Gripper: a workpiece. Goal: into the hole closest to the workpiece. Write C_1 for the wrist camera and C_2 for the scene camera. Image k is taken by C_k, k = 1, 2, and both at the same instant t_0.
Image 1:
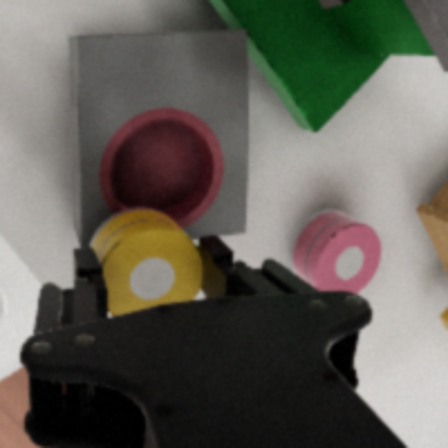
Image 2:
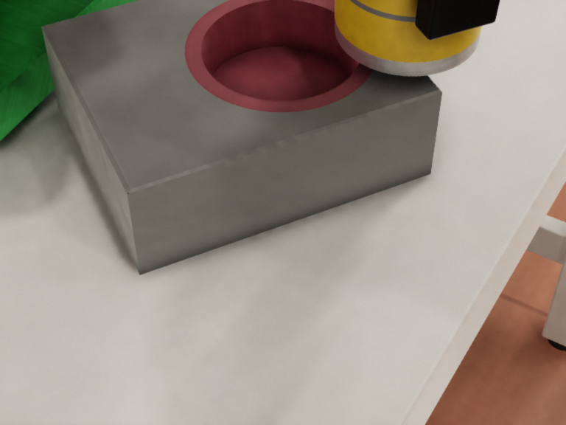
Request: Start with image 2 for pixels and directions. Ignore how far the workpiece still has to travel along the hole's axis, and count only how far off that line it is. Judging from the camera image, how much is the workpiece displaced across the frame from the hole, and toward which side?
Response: 32.4 mm toward the right
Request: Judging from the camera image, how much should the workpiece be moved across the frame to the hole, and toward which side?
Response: 32.4 mm toward the left
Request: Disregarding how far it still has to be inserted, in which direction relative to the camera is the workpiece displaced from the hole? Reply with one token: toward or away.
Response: away
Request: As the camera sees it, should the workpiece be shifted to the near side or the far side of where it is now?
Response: the near side
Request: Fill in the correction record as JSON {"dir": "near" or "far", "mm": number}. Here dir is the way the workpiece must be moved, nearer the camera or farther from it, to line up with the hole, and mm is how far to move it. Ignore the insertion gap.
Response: {"dir": "near", "mm": 4.9}
